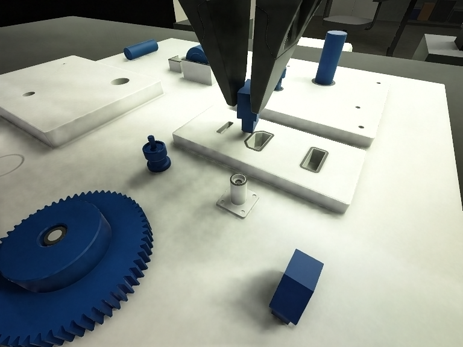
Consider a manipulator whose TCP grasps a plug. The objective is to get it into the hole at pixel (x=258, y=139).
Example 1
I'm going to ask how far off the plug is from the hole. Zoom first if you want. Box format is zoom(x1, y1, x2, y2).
zoom(210, 90, 310, 190)
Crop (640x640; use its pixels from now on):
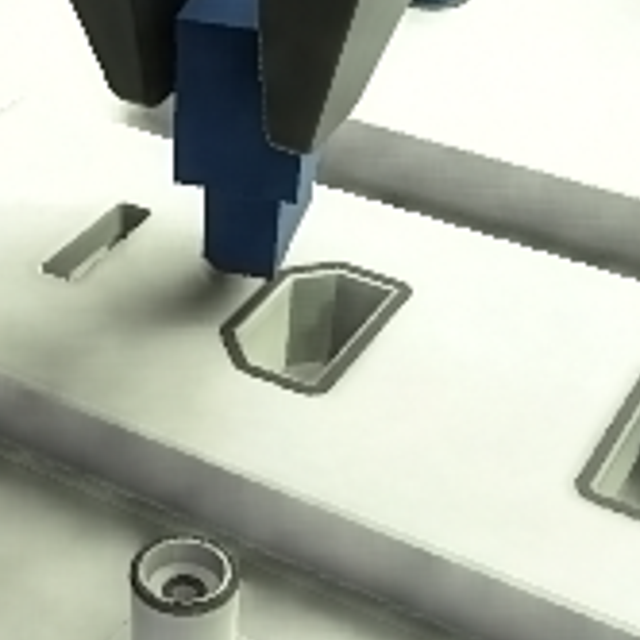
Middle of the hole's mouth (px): (310, 320)
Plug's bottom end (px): (256, 231)
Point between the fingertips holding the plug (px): (255, 107)
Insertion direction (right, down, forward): [0.01, 0.72, 0.70]
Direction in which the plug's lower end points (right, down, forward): [0.00, 0.72, 0.70]
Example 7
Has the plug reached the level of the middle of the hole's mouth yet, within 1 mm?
No
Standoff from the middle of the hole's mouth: 0.55 cm
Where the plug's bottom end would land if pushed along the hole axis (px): (253, 276)
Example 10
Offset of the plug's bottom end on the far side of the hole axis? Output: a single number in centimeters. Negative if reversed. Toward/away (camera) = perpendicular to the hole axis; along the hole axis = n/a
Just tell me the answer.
0.74
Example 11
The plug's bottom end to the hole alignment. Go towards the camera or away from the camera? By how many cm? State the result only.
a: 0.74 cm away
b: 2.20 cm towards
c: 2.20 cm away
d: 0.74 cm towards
d
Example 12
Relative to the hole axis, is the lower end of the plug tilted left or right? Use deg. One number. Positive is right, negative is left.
-1
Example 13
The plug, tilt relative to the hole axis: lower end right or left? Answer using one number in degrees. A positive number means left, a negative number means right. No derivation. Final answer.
1
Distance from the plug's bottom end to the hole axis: 0.97 cm
